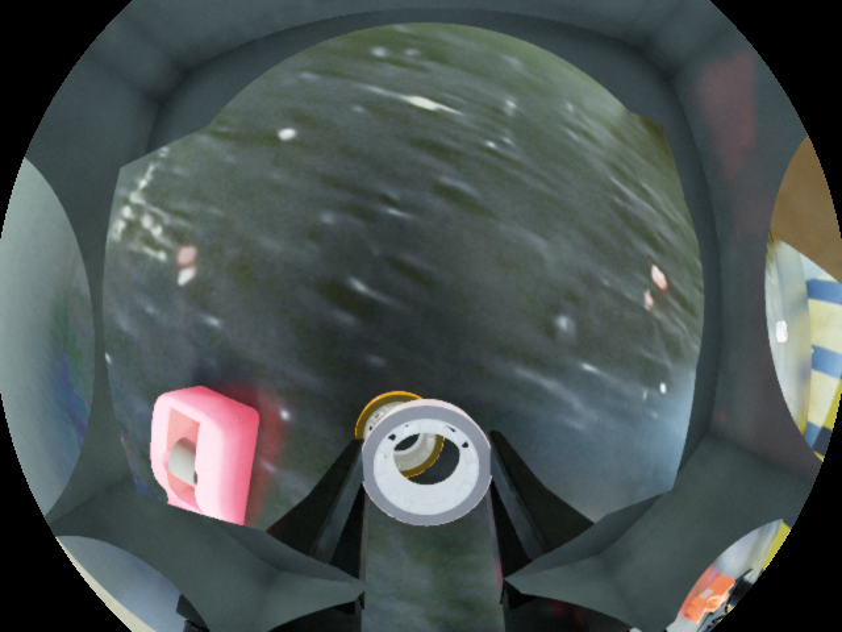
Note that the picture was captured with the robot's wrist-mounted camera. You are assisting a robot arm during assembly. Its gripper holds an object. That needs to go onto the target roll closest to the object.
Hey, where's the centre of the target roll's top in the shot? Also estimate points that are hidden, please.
x=400, y=437
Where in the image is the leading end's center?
x=426, y=455
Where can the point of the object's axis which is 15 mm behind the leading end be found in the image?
x=426, y=467
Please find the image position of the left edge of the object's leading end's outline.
x=369, y=453
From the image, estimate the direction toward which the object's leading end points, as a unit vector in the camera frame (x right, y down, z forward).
[0.03, 0.18, 0.98]
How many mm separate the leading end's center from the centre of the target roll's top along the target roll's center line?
Can't tell exactly when looking along the axis: roughly 24 to 39 mm. A look from the side would settle it.
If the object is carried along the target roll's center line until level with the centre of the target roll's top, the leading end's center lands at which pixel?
x=418, y=437
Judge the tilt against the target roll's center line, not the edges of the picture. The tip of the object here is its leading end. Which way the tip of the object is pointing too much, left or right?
It points too much to the right.
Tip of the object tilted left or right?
Right
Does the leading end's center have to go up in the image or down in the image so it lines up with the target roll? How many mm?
Up, 0.3 mm
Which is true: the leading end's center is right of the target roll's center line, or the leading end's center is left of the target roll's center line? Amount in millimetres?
Right, 8.7 mm
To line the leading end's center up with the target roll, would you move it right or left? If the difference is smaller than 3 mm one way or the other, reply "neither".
Left
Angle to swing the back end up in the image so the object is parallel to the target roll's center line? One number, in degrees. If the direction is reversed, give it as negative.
-1
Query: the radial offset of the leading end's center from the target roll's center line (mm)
8.7 mm
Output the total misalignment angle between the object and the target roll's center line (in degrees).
8 degrees
